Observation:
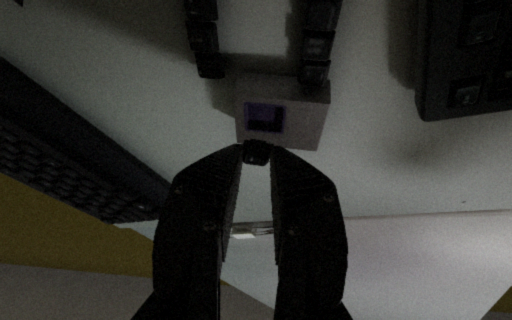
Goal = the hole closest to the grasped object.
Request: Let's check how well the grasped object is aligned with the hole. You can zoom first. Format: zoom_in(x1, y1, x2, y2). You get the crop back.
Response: zoom_in(210, 70, 310, 170)
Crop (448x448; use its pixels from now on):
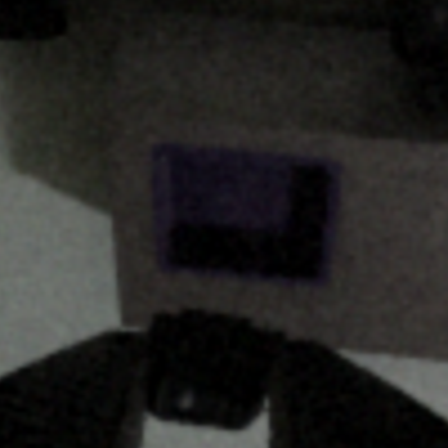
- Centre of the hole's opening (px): (244, 219)
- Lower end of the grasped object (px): (210, 337)
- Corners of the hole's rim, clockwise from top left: (162, 151), (330, 167), (318, 281), (166, 265)
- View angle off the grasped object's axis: 47.0°
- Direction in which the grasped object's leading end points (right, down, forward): [0.03, -0.77, 0.64]
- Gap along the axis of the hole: 22 mm
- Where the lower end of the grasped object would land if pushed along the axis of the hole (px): (231, 221)
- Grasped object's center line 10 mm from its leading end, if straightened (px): (200, 395)

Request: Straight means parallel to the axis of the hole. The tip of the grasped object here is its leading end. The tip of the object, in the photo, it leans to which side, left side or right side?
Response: left

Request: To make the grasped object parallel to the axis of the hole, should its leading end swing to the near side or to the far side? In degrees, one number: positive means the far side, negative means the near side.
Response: -4.8

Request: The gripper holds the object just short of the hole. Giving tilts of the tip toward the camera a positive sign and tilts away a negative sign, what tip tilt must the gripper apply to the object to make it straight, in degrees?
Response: +4.8°

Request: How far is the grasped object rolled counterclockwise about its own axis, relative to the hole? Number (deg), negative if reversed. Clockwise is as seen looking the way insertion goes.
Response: -10.3

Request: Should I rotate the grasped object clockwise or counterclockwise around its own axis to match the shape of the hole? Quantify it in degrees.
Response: Counterclockwise, 10.3°

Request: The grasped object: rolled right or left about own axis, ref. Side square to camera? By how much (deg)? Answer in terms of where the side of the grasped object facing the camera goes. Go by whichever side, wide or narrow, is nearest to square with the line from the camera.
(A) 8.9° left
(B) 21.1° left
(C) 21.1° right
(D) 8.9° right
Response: D
